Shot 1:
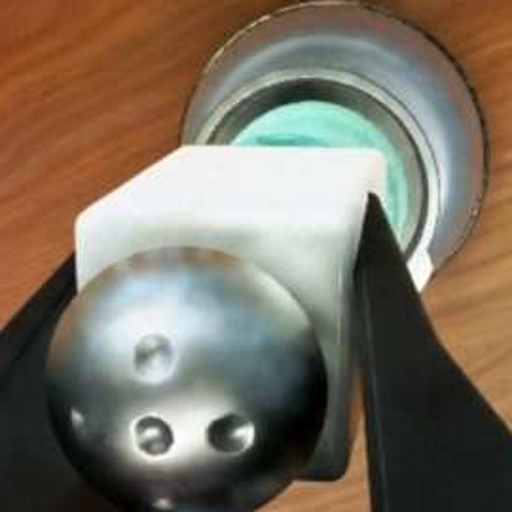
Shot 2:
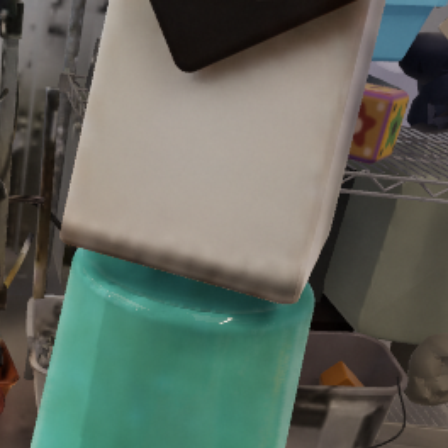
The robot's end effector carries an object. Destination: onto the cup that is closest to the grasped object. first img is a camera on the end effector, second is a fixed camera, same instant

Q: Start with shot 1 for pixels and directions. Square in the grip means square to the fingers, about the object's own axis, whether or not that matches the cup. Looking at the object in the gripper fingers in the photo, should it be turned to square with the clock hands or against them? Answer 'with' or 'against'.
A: against
